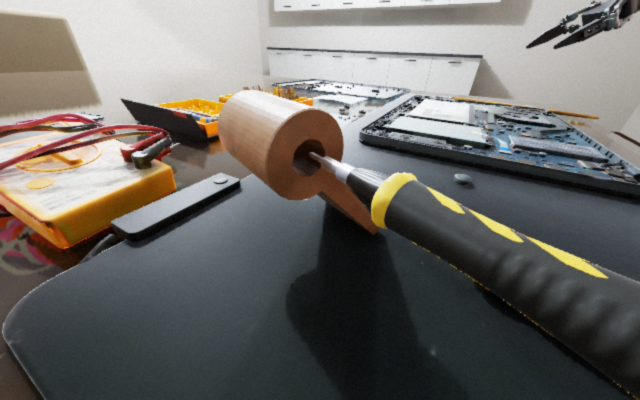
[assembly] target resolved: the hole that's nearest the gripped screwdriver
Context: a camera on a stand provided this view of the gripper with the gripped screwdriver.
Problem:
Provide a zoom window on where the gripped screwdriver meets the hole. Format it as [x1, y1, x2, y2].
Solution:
[280, 90, 380, 190]
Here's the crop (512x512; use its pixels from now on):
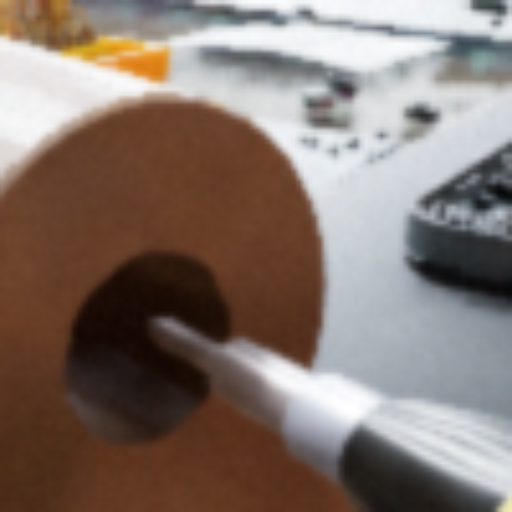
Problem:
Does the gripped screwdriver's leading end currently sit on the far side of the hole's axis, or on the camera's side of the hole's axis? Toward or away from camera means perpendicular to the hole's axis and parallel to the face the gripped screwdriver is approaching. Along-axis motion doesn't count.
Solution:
Camera's side
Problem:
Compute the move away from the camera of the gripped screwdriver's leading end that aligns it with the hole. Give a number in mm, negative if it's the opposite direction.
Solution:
1.4
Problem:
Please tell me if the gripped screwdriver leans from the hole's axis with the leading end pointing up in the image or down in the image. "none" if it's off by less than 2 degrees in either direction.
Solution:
none
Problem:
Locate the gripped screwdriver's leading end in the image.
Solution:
(148, 322)
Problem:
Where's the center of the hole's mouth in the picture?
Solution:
(150, 351)
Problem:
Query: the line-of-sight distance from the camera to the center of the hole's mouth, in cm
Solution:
8.4 cm
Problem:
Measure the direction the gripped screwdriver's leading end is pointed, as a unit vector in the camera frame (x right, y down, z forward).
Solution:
[-0.61, -0.45, 0.65]
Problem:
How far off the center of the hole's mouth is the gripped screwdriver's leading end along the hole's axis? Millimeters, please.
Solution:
0.2 mm
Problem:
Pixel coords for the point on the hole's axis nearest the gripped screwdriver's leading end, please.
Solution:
(151, 352)
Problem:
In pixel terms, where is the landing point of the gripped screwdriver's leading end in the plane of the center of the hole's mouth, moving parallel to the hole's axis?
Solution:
(147, 321)
